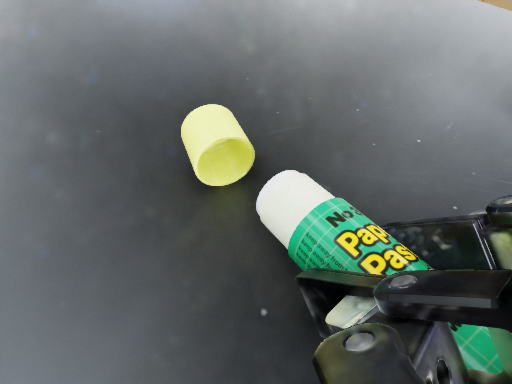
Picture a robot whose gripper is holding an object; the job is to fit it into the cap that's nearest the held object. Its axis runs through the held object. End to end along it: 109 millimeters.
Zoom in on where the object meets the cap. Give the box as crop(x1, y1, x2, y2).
crop(130, 20, 430, 320)
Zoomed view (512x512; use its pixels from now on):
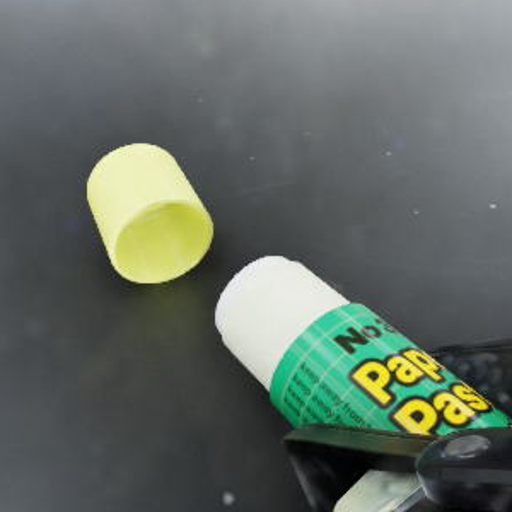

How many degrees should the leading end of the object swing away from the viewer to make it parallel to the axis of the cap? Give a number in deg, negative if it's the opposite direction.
0

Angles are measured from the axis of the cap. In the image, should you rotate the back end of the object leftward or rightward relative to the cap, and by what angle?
Leftward, 14°

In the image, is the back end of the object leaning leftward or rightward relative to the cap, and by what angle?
Rightward, 14°

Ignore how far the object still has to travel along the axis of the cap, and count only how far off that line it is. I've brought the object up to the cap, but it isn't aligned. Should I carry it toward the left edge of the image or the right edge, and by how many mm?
The left edge, 14.4 mm

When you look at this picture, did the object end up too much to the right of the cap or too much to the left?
right
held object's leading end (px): (254, 297)
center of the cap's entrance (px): (163, 243)
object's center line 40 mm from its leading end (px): (373, 404)
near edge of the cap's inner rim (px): (142, 211)
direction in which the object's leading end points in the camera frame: [-0.56, -0.55, 0.62]
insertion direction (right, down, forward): [-0.37, -0.68, 0.63]
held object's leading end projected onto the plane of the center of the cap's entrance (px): (209, 222)
